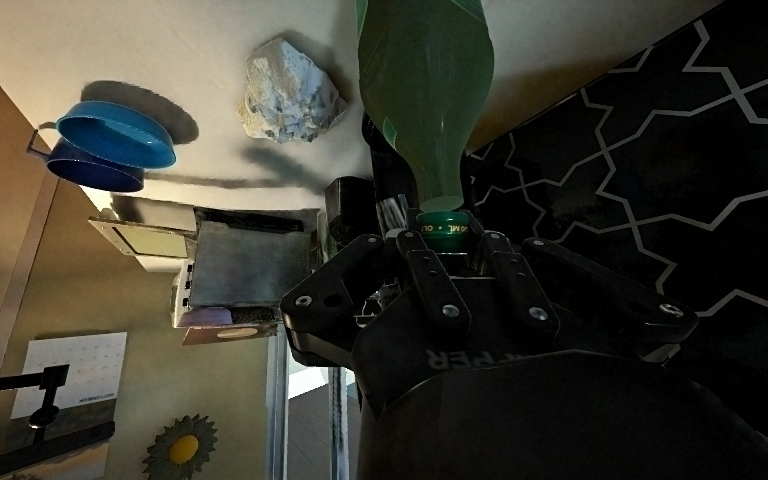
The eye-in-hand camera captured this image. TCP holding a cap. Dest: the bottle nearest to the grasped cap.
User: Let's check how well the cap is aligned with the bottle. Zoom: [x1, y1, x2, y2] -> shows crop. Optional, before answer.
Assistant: [390, 160, 500, 270]
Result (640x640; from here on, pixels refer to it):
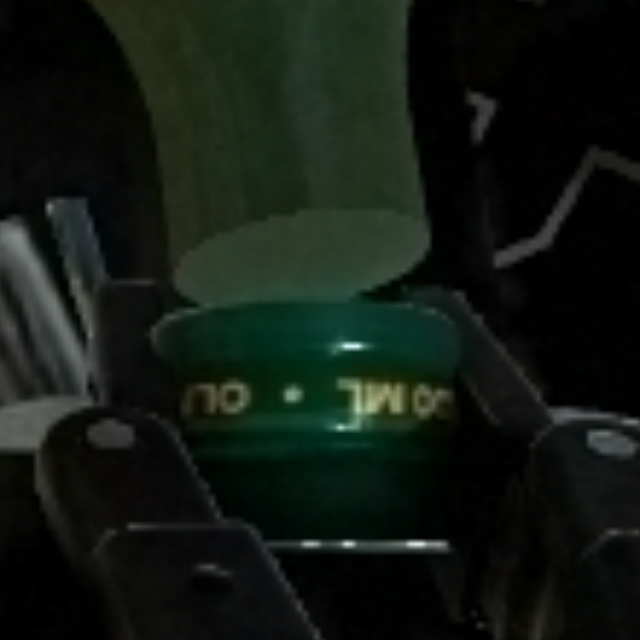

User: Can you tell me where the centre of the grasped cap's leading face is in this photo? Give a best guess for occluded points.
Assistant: x=300, y=323

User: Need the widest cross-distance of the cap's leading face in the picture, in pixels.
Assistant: 308

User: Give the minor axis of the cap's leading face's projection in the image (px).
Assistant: 51

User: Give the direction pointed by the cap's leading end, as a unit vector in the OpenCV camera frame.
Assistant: [0.02, -1.00, 0.07]

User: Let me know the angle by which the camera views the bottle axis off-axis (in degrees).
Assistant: 68

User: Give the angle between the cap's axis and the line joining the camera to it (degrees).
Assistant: 80

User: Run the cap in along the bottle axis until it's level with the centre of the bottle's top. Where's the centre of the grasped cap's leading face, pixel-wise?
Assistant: x=295, y=288

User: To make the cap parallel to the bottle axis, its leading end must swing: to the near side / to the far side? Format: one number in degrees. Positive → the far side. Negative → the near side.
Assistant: 10

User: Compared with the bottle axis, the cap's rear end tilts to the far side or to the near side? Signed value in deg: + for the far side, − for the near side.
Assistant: 10

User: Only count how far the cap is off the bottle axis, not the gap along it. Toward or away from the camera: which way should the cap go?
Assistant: Toward the camera

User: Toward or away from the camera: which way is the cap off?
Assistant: Away from the camera

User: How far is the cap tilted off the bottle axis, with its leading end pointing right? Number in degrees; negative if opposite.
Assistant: 8
